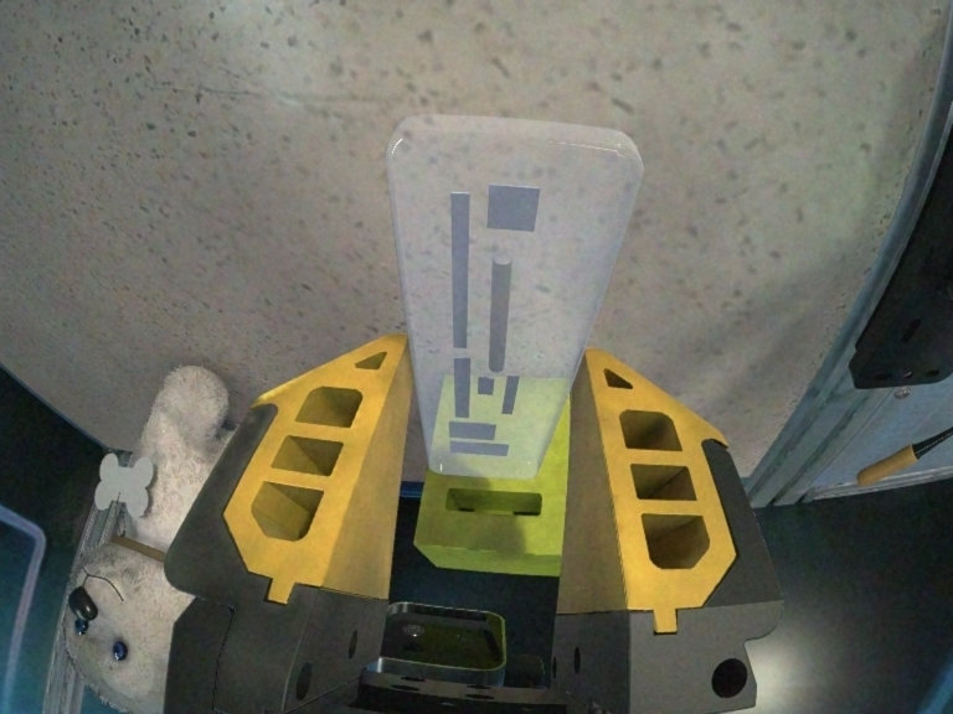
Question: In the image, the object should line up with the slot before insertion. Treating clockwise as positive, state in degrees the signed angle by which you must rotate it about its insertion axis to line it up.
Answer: +3°

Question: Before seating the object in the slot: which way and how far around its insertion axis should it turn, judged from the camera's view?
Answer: clockwise 3°

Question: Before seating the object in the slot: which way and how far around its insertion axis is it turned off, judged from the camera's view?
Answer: counterclockwise 3°

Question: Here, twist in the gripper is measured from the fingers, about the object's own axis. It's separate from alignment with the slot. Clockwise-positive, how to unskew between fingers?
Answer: +2°

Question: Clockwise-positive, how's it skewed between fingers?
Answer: -2°

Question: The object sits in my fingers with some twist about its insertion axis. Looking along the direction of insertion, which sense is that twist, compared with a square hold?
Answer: Counterclockwise

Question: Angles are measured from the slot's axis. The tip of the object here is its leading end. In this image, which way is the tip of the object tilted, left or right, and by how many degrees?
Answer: Left, 8 degrees

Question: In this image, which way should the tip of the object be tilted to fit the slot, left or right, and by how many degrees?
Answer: Right, 8 degrees

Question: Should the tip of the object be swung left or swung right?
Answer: It should be swung right.

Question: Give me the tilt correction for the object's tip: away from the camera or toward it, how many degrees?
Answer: Toward the camera, 4°
